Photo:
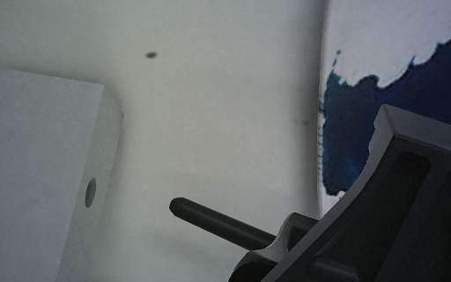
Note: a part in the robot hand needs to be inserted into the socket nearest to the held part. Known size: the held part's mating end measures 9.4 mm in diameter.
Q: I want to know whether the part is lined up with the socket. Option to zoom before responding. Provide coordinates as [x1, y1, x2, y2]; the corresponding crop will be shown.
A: [70, 72, 280, 282]
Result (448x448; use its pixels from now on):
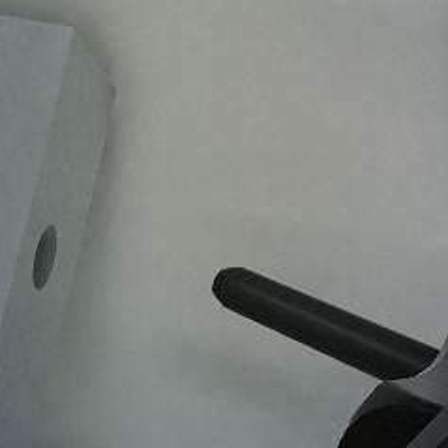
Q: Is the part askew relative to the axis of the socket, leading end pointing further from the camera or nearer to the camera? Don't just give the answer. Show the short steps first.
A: If it were straight, the part would be seen about 82° from end-on
It's seen about 76° from end-on
Its rear end leans 82 - 76 = 6° nearer to the camera, so its leading end points further from the camera
So: further
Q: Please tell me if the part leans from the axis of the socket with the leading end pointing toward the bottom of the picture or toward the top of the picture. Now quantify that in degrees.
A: 13° up
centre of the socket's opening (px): [45, 257]
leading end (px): [214, 279]
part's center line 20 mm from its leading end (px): [310, 321]
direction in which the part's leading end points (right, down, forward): [-0.91, -0.37, 0.18]
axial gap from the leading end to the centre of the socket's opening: 33.0 mm
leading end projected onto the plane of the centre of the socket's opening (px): [46, 249]
